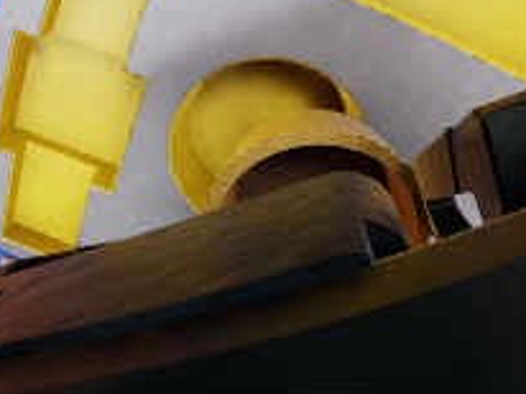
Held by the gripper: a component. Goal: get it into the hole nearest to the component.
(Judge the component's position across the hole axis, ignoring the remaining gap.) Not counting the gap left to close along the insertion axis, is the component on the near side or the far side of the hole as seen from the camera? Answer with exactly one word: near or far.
far
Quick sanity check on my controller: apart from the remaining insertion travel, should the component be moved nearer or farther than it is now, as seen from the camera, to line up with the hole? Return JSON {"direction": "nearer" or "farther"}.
{"direction": "nearer"}
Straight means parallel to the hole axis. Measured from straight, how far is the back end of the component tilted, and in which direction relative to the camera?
3°, toward the camera
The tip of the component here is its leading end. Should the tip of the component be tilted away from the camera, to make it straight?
No
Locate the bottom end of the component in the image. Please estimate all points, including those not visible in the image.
(312,191)
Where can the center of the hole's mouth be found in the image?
(268,156)
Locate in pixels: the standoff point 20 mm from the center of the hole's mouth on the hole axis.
(268,190)
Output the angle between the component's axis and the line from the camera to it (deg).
27 degrees
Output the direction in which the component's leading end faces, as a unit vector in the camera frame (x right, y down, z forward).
[-0.04, -0.36, 0.93]
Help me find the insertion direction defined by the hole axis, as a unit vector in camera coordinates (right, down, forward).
[-0.06, -0.41, 0.91]
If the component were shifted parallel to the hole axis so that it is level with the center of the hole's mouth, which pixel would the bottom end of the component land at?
(310,180)
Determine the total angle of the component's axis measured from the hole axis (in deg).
3 degrees
